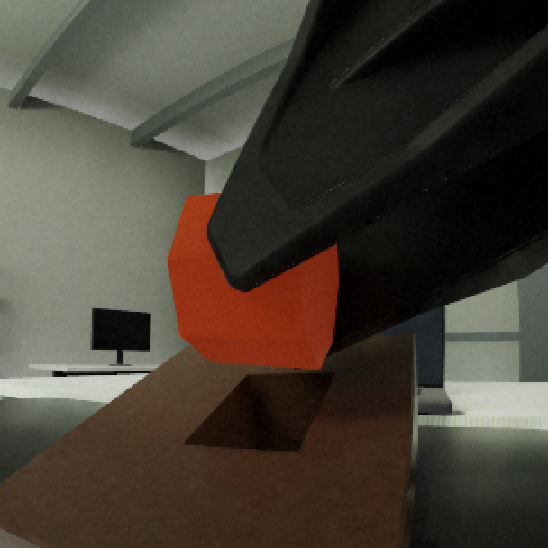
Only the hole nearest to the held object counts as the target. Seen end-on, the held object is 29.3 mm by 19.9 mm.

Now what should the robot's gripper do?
Swing the held object's rear end 4° left and 5° farther from the camera, pivoting on its leading end. Move the held object 3.0 mm left. Then guide it straight in.
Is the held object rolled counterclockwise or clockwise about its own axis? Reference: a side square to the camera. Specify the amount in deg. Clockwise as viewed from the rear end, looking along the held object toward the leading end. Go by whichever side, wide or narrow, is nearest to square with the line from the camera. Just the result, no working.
clockwise, 20°
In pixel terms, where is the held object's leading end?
[274, 351]
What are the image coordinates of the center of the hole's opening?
[267, 405]
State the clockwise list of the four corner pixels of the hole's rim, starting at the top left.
[247, 374], [335, 372], [298, 451], [182, 444]
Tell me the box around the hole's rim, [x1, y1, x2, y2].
[182, 372, 335, 451]
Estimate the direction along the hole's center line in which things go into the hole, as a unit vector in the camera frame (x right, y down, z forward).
[0.18, 0.93, 0.31]
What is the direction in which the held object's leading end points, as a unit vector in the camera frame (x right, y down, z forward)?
[0.11, 0.91, 0.39]
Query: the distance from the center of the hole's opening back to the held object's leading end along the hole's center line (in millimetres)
10.5 mm
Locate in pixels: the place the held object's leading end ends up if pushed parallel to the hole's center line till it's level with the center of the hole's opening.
[282, 403]
